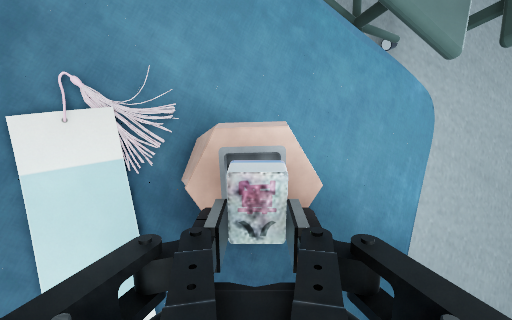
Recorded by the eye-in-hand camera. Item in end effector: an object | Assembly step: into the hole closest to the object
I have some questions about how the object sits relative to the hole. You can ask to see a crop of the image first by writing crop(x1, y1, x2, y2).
crop(210, 90, 370, 250)
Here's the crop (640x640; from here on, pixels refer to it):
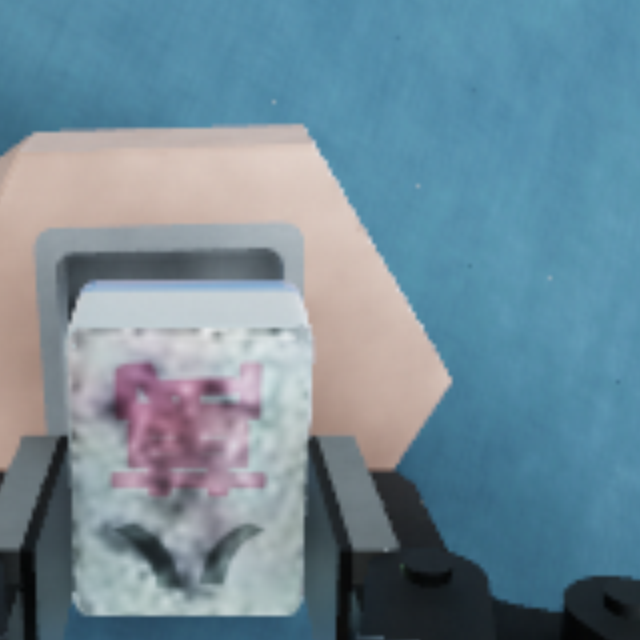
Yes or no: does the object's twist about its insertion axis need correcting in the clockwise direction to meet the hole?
No
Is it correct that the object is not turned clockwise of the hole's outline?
No
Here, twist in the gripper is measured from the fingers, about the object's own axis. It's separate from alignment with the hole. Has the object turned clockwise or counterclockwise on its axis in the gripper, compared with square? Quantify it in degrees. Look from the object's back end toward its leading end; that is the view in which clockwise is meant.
0°
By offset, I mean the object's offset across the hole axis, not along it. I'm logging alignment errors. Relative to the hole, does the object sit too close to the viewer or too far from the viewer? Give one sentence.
It sits too close to the viewer.
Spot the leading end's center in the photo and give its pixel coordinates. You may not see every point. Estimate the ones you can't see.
[189, 416]
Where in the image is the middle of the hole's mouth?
[173, 387]
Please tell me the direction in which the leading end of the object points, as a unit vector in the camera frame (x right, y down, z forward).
[0.01, -0.28, 0.96]
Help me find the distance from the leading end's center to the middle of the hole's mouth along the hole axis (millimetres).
22
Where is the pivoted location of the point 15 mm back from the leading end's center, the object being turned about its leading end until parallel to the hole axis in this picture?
[188, 459]
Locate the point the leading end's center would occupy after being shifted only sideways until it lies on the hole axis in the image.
[169, 443]
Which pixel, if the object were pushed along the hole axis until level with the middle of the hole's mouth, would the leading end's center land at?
[191, 363]
